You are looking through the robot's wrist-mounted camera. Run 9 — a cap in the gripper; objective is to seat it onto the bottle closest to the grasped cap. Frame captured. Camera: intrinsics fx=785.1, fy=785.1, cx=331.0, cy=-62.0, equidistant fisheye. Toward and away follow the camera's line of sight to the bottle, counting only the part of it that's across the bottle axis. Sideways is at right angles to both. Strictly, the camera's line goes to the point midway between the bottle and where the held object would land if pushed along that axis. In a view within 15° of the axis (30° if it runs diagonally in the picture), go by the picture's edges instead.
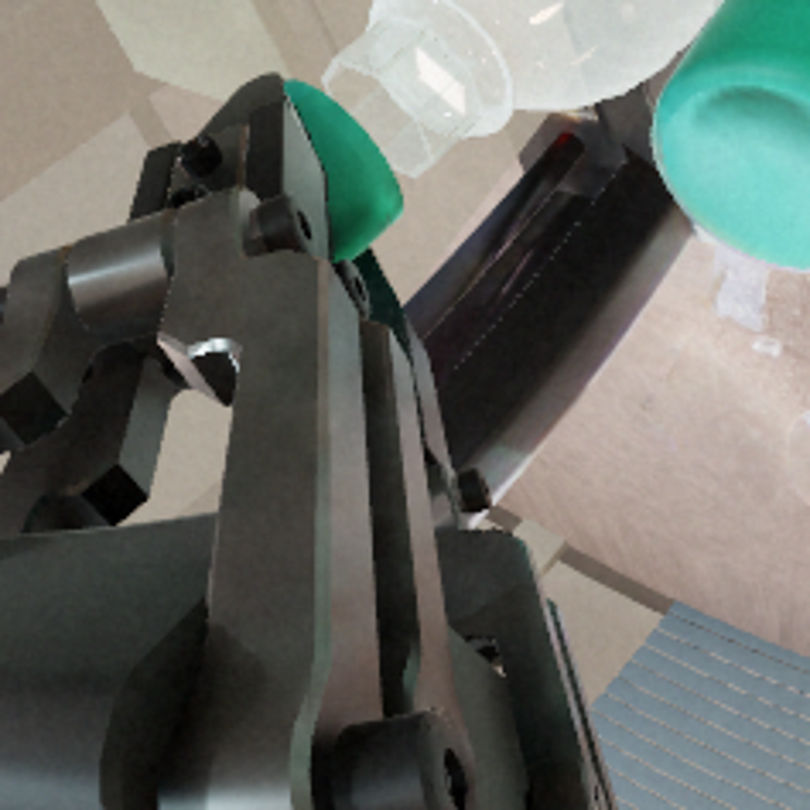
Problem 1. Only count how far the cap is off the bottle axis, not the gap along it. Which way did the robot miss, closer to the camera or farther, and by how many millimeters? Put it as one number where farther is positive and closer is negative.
+7.4 mm
